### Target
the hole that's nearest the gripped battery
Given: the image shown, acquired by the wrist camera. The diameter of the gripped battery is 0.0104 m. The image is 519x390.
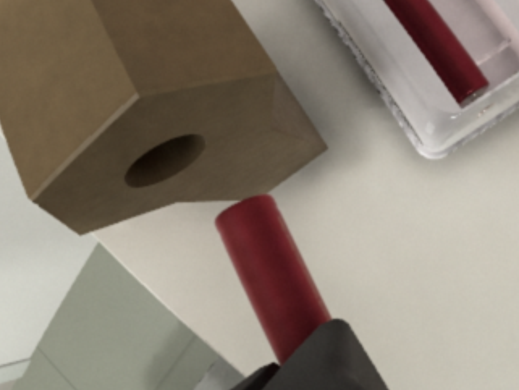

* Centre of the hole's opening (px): (165, 161)
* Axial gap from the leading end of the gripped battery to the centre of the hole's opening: 13.5 mm
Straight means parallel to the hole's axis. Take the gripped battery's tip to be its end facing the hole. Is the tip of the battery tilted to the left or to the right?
The tip is tilted to the right.
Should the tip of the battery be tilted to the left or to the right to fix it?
The tip should be tilted to the left.
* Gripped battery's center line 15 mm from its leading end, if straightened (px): (291, 289)
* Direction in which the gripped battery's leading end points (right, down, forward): [-0.43, -0.87, 0.22]
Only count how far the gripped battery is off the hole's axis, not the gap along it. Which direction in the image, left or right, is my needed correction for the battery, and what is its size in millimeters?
Left, 7.2 mm
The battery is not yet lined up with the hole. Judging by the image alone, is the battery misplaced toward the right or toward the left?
Toward the right
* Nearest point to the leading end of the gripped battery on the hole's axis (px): (204, 231)
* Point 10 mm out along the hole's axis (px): (193, 212)
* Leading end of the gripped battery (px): (241, 206)
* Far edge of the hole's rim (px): (175, 174)
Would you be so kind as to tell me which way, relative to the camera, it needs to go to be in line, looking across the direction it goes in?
Away from the camera
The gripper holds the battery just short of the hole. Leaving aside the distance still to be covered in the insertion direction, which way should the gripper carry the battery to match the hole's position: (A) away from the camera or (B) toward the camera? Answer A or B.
A
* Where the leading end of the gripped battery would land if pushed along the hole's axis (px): (201, 135)
